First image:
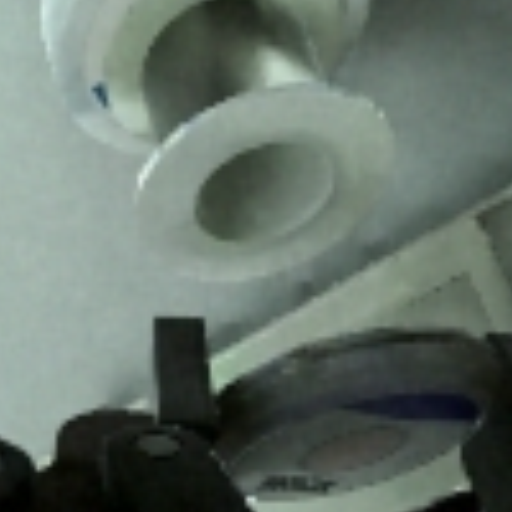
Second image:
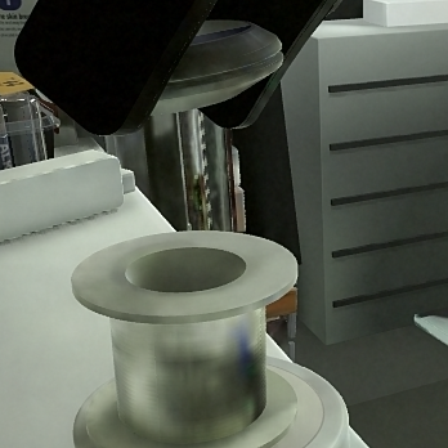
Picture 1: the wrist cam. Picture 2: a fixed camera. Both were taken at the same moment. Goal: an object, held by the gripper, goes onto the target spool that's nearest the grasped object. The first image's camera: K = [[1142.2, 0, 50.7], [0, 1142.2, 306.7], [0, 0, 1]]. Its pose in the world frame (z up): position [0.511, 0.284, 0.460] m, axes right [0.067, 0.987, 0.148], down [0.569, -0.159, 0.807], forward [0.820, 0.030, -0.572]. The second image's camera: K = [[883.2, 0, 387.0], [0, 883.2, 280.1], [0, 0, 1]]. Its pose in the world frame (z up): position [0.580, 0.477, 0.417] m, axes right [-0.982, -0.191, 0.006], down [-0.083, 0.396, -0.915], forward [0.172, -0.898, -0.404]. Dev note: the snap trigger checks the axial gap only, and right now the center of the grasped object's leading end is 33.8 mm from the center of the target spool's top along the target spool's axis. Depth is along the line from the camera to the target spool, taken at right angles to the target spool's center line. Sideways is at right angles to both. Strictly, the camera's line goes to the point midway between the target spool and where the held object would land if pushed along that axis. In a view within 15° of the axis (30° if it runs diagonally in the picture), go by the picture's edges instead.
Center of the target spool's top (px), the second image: (185, 267)
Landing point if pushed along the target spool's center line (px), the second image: (184, 268)
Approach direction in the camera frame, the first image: [-0.15, -0.81, 0.57]
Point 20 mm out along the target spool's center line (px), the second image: (176, 171)
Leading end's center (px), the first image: (328, 377)
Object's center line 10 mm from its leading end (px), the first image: (350, 441)
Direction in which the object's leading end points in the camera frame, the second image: [0.09, 0.91, 0.41]
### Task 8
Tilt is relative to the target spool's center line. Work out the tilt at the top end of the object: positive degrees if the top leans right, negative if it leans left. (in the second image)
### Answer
-6°
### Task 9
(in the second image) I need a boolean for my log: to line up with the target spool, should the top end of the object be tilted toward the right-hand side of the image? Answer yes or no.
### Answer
yes
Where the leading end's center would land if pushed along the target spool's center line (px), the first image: (266, 196)
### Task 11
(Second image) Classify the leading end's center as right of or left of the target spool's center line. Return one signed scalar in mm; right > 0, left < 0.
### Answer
0
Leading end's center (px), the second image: (168, 98)
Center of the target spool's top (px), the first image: (265, 195)
